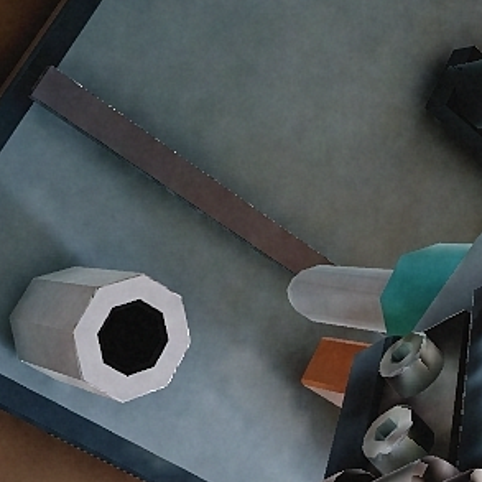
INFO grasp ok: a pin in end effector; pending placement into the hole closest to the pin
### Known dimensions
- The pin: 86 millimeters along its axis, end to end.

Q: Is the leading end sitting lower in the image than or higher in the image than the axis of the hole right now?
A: Higher

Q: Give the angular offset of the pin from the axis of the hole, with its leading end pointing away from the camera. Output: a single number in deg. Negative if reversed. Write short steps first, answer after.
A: Leading end at (300, 291)
30 mm back along its center line: (391, 301)
If it were straight, that would be at (401, 301)
The difference has a component of 10.3 px toward the camera
At about 5.11 px/mm, that's 10.3 / 5.11 = 2.0 mm
Its rear end leans asin(2.0 / 30) = 4° that way, so its leading end points away from the camera
Final answer: +4

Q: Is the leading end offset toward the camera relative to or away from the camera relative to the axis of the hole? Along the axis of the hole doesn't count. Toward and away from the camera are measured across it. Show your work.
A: Leading end at (300, 291), hole at (133, 337)
Gap along the axis ≈ 25.3 mm
Pushed straight in, it lands at (232, 284)
Its miss has a component of 87.0 px away from the camera
Scale that way ≈ 4.75 px/mm
Offset = 87.0 / 4.75 = 18.3 mm
Final answer: Away

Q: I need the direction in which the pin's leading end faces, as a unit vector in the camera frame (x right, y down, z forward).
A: [-0.55, 0.07, 0.83]

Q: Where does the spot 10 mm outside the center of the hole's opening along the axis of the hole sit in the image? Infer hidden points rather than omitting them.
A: (156, 342)

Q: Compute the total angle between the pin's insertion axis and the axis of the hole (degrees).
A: 4°
